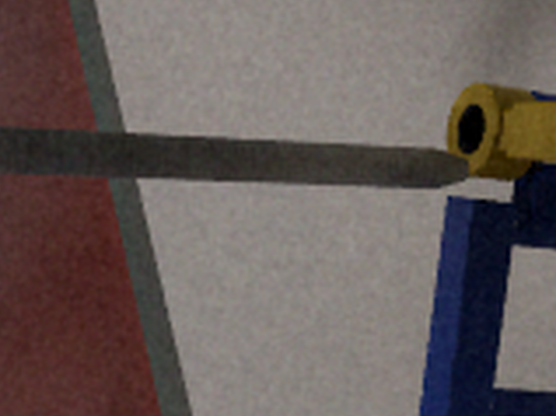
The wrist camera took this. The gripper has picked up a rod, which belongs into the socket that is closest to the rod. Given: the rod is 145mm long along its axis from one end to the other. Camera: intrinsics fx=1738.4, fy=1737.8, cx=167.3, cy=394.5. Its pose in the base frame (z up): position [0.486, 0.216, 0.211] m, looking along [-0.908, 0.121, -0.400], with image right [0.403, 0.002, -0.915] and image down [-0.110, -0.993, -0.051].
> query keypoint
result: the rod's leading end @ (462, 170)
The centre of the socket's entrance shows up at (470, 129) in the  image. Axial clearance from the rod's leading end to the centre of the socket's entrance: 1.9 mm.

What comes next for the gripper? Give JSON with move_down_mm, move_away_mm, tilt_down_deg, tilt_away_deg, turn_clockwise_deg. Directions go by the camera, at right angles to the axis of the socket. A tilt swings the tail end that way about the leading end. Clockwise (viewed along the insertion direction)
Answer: {"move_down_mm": -6.1, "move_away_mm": 2.6, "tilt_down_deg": -3, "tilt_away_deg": 5, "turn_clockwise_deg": 0}
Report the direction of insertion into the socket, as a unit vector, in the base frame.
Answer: [0.00, 0.00, -1.00]
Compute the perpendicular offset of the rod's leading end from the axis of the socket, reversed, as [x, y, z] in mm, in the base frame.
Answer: [-0.6, 6.6, 0.0]
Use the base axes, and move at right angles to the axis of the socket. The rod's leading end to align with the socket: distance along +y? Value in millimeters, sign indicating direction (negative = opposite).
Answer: 6.6
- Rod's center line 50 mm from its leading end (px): (164, 157)
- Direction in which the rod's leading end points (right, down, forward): [0.88, -0.03, 0.47]
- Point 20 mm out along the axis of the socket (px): (353, 113)
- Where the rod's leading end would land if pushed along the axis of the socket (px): (473, 171)
